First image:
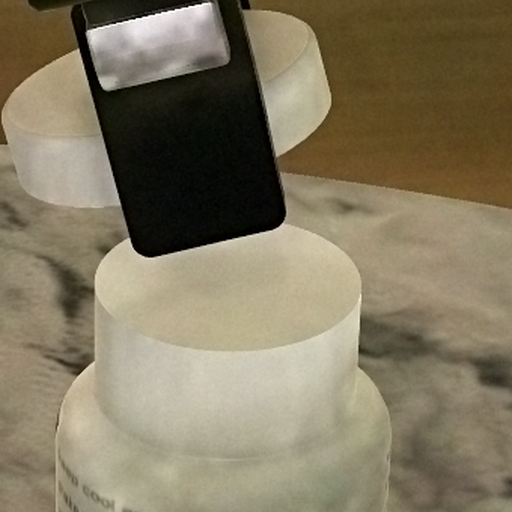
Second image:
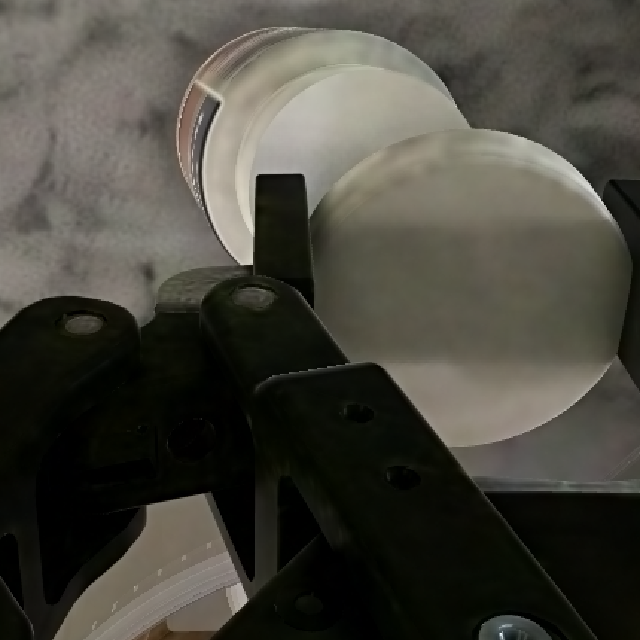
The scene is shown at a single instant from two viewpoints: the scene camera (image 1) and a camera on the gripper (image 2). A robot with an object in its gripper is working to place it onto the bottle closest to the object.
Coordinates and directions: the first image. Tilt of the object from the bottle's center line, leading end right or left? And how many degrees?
right, 16 degrees
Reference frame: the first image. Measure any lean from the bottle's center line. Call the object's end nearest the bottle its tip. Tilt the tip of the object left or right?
Left
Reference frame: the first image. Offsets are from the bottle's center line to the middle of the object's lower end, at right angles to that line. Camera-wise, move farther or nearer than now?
Farther
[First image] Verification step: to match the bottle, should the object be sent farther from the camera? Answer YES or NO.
YES
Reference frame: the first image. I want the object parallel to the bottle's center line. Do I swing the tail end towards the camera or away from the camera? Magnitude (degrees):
towards, 6 degrees
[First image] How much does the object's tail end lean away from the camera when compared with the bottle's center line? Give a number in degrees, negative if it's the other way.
6
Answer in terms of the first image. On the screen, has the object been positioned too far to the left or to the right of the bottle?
It has been positioned too far to the left.
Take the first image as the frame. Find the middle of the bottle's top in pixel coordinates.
(228, 280)
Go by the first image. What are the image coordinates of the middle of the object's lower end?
(176, 137)
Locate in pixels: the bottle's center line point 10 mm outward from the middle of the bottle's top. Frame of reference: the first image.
(230, 223)
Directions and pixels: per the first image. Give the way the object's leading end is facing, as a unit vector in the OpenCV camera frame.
[0.21, 0.89, 0.39]
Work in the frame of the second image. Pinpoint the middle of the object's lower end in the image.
(452, 276)
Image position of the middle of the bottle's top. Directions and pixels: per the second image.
(367, 190)
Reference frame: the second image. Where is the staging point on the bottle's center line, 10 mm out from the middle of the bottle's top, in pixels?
(382, 199)
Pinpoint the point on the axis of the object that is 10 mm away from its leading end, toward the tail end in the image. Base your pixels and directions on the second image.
(464, 310)
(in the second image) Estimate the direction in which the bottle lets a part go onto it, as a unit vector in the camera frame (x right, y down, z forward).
[-0.11, -0.17, 0.98]
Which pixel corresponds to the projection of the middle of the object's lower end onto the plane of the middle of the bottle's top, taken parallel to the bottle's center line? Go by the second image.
(402, 238)
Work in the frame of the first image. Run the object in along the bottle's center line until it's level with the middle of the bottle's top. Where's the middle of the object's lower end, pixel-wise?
(173, 301)
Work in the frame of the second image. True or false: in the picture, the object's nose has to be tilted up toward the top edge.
False
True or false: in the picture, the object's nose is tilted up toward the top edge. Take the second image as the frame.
True
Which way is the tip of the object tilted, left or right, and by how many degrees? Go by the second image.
Right, 7 degrees
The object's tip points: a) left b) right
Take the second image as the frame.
b
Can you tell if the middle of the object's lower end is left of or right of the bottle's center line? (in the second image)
right
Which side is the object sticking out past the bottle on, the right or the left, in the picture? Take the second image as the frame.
right
